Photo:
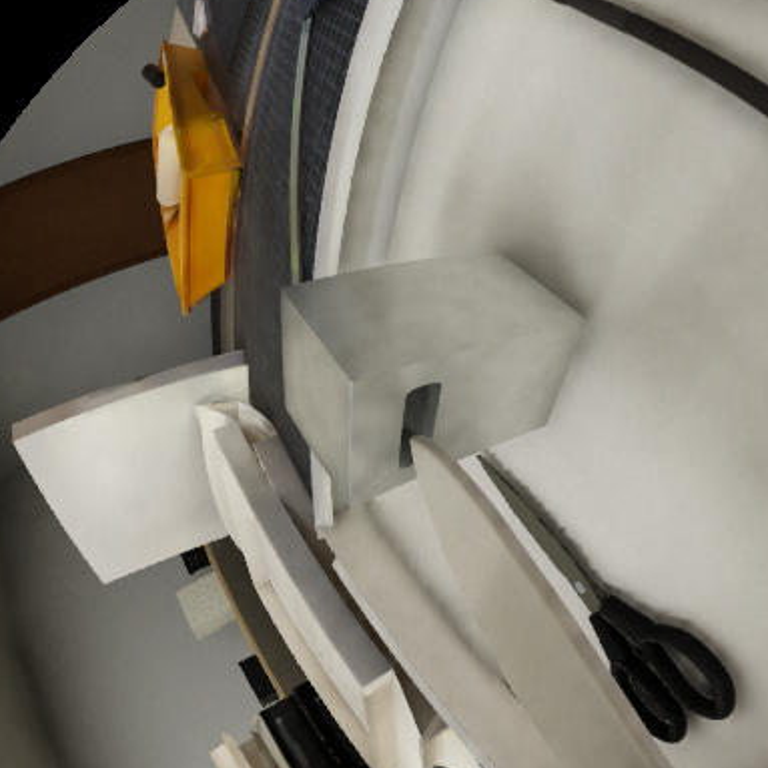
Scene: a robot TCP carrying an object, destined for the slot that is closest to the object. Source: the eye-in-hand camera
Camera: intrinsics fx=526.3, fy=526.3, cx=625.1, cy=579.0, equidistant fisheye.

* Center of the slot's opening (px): [418, 427]
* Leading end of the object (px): [416, 436]
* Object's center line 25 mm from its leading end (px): [458, 514]
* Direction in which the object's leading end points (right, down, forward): [-0.54, -0.81, 0.21]
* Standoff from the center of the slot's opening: 0.0031 m
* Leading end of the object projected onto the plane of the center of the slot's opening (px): [409, 428]
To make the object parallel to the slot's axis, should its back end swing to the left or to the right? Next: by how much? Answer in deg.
10° right
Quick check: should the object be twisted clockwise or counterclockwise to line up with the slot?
counterclockwise
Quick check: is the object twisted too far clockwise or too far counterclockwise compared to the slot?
clockwise
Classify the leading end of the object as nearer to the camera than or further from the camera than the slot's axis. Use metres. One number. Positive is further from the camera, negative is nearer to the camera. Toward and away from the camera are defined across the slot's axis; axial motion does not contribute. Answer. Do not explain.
-0.0020
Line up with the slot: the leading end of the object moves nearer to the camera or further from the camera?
Further
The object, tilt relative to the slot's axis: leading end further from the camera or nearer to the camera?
Further
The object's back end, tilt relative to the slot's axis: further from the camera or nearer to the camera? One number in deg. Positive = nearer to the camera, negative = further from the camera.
2
